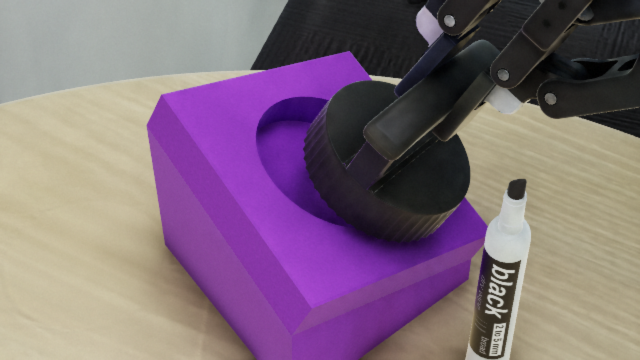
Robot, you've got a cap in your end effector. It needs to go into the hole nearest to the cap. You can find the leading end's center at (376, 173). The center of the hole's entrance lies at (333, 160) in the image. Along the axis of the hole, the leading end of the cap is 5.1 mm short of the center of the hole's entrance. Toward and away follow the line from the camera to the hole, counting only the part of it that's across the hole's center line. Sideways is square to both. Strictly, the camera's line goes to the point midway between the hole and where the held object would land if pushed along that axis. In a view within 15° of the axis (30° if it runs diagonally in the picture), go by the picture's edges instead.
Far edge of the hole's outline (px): (364, 117)
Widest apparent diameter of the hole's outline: 168 px
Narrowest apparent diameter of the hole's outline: 110 px
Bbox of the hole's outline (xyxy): [255, 96, 408, 228]
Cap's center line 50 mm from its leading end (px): (436, 101)
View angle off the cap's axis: 48 degrees
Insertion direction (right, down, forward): [-0.41, 0.62, 0.67]
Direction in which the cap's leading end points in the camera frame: [-0.44, 0.56, 0.70]
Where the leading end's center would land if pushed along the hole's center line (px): (370, 181)
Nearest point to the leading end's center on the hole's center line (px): (339, 152)
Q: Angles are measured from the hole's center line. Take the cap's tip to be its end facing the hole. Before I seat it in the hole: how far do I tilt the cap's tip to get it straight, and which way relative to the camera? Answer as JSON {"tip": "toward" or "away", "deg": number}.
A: {"tip": "toward", "deg": 2}
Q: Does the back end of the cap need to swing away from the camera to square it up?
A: Yes
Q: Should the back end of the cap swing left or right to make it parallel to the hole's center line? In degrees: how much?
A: Left, 3 degrees
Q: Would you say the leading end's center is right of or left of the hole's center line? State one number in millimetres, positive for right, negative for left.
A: 18.0
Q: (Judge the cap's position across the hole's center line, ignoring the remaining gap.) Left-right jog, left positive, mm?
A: 18.0 mm
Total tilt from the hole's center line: 4 degrees
